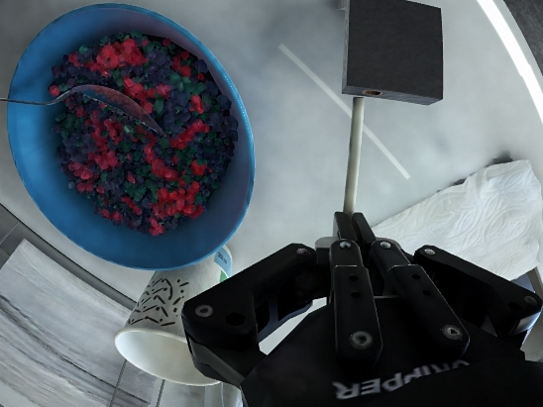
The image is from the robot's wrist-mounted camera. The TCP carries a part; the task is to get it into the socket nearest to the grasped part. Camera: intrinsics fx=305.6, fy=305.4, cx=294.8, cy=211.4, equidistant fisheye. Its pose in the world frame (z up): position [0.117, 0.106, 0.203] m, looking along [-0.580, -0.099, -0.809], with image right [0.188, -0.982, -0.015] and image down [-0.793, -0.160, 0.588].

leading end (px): (358, 97)
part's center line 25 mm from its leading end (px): (354, 146)
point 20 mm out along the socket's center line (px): (369, 135)
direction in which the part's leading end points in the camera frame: [0.03, -0.92, -0.40]
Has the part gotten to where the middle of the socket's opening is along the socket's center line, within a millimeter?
yes
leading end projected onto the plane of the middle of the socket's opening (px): (358, 95)
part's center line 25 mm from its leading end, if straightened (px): (355, 147)
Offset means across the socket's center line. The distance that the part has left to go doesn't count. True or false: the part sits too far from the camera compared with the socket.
True
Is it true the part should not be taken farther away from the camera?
Yes
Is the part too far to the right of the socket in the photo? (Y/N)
N
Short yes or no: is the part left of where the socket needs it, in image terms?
Yes
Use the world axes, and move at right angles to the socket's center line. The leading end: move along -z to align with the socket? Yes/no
no
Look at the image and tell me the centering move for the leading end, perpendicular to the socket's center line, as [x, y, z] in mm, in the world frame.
[4.9, -3.6, 8.9]
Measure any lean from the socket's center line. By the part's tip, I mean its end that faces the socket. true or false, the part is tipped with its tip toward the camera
true
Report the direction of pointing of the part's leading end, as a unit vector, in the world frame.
[0.96, 0.15, -0.22]
